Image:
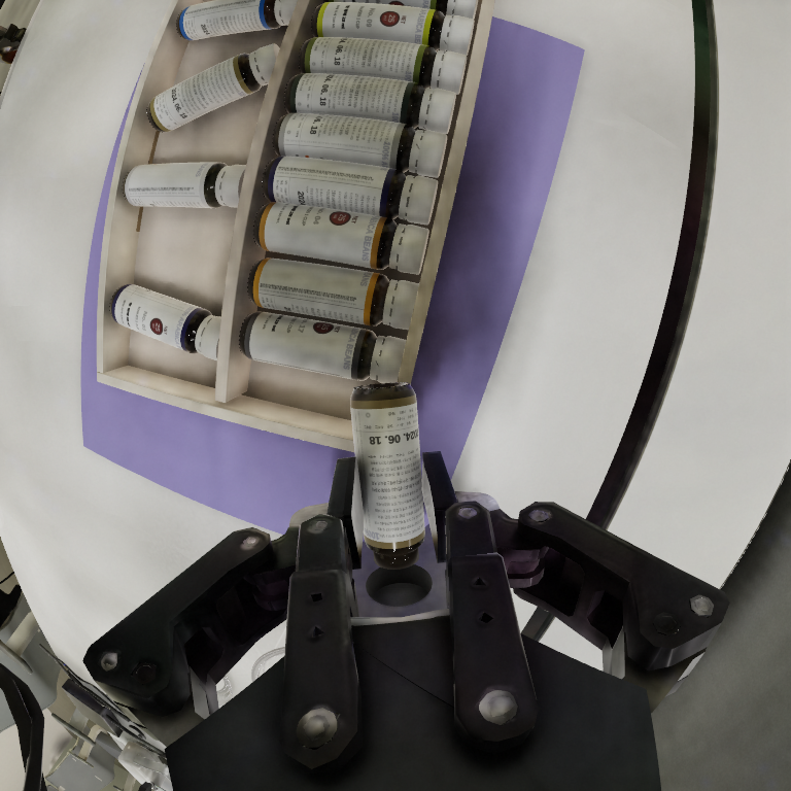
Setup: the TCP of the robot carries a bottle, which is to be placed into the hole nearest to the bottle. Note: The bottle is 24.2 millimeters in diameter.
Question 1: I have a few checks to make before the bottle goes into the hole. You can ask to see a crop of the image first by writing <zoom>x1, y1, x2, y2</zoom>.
<zoom>180, 340, 520, 680</zoom>
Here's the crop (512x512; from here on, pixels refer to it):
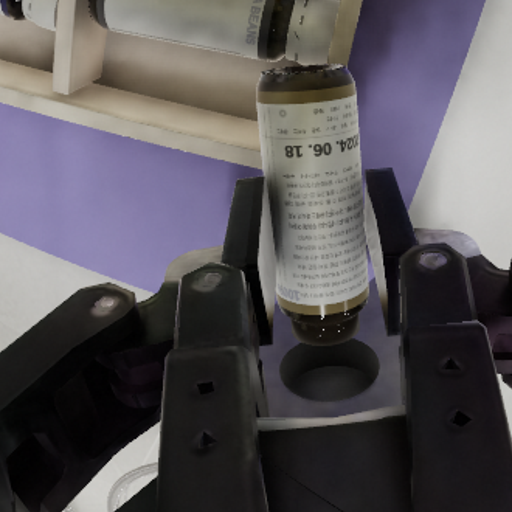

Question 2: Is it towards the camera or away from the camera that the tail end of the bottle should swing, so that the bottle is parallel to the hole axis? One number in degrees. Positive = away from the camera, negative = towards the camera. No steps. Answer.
-10

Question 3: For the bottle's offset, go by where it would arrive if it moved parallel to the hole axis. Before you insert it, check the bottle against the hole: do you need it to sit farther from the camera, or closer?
Closer

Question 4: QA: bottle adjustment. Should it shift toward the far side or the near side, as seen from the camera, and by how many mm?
Near side, 1.8 mm
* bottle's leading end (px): (325, 328)
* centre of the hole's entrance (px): (329, 366)
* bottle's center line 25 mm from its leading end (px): (318, 244)
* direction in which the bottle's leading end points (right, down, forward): [0.08, 0.99, 0.11]
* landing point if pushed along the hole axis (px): (328, 362)
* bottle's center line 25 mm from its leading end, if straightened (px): (319, 251)
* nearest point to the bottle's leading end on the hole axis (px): (326, 332)
